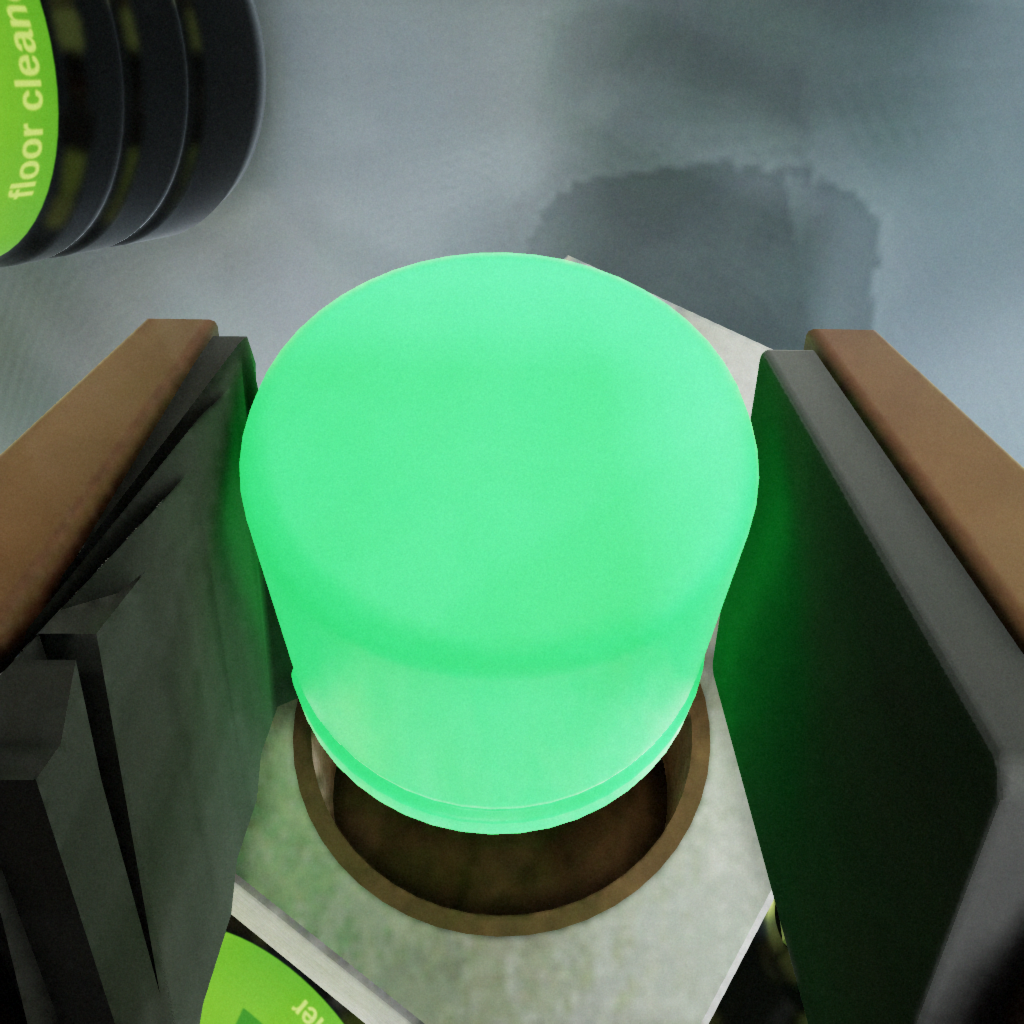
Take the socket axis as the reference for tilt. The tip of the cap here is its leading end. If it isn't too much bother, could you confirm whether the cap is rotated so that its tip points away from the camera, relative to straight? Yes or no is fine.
Yes
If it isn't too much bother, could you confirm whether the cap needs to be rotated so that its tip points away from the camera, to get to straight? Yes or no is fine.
No
